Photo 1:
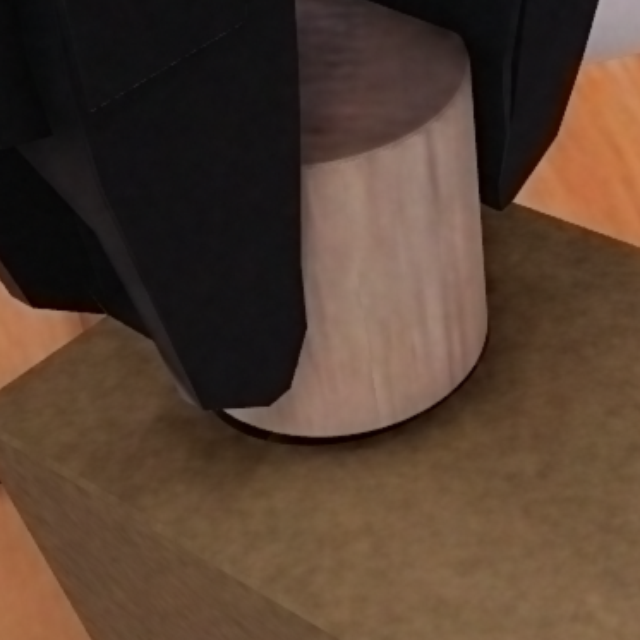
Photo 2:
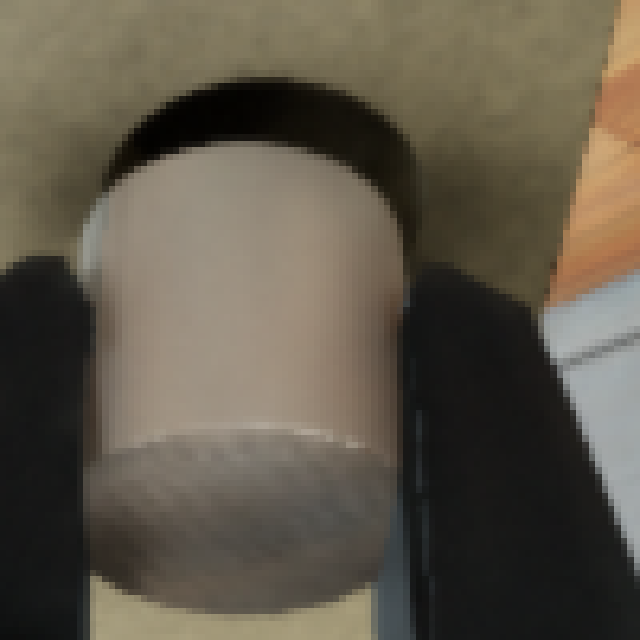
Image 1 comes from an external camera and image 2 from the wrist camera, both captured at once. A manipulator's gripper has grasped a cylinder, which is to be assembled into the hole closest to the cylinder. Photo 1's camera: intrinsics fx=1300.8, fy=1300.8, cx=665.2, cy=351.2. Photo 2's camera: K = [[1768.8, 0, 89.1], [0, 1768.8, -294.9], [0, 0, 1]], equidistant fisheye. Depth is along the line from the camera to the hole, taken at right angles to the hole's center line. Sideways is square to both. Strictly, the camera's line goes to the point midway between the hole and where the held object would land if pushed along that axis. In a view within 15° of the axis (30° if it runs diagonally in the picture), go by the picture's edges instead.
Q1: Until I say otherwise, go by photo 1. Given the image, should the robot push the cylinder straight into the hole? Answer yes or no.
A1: No. Swing the cylinder's back end 5 deg to the left and 4 deg away from the viewer, pivoting on its leading end. Shift the cylinder 3 mm away from the viewer. Then slide it straight in.

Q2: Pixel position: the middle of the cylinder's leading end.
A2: [341, 331]

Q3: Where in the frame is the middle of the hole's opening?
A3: [346, 341]

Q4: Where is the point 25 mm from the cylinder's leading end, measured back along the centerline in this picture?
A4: [303, 116]

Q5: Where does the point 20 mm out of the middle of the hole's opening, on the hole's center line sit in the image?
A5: [298, 177]

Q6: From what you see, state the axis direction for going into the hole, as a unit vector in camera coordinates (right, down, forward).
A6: [0.05, 0.75, 0.66]

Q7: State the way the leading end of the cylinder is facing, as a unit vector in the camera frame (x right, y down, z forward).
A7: [-0.05, 0.72, 0.69]

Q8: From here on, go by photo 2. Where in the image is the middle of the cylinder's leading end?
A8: [240, 251]

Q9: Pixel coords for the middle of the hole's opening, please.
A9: [263, 207]

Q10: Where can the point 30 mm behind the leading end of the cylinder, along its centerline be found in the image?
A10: [241, 530]

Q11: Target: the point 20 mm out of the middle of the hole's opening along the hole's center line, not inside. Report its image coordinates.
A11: [265, 363]

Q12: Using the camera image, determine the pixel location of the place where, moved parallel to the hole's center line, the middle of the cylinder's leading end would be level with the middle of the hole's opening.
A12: [241, 224]

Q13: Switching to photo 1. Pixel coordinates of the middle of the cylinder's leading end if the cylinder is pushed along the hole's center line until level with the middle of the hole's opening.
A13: [349, 359]
